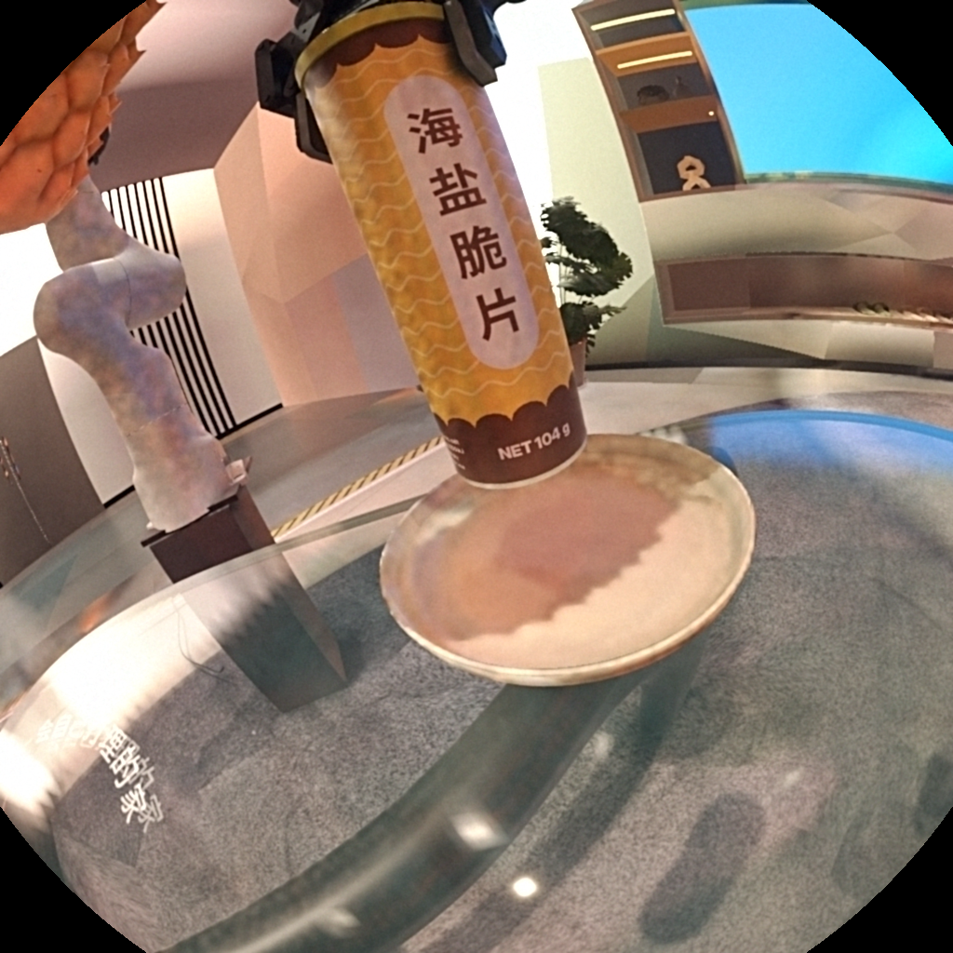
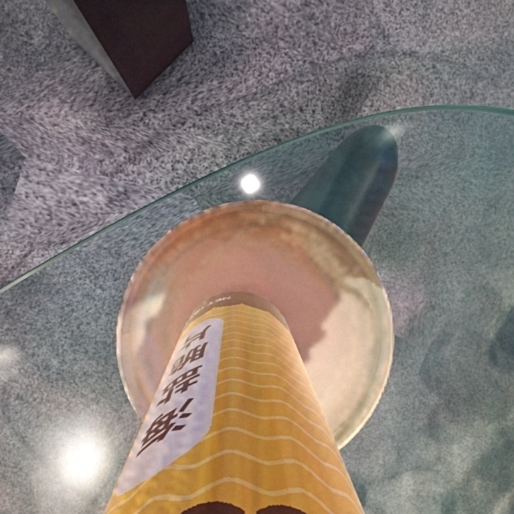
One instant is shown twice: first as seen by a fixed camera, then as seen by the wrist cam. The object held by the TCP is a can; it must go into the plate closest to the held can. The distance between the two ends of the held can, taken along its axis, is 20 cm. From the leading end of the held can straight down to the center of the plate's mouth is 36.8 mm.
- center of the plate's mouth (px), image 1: (560, 511)
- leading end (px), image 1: (520, 446)
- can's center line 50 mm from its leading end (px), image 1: (490, 352)
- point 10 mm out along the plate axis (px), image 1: (557, 494)
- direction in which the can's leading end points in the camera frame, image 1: [0.31, 0.79, 0.53]
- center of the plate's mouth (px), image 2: (257, 339)
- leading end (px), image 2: (236, 344)
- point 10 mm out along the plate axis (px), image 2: (258, 342)
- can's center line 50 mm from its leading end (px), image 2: (236, 378)
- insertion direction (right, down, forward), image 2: [-0.05, 0.01, 1.00]
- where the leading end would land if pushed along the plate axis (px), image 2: (236, 333)
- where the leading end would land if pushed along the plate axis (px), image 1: (534, 508)

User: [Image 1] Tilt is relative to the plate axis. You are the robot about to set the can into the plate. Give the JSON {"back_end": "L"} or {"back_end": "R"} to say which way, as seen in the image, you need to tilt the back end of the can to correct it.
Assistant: {"back_end": "R"}

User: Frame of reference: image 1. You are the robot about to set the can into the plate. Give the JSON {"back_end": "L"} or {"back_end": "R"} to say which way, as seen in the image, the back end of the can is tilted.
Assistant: {"back_end": "L"}

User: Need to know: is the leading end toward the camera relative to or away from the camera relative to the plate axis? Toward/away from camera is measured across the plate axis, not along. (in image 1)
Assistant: away

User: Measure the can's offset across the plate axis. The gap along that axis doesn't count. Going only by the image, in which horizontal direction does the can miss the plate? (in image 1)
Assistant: Leftward

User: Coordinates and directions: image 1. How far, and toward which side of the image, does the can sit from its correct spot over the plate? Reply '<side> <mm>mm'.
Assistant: left 13.2mm

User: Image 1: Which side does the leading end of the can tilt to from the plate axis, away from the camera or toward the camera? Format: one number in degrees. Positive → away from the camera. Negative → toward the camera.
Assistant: 7

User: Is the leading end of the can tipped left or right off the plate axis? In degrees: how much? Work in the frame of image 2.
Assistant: 0 deg

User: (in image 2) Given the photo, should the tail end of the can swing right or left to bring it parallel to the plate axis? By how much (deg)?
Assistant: 0 deg
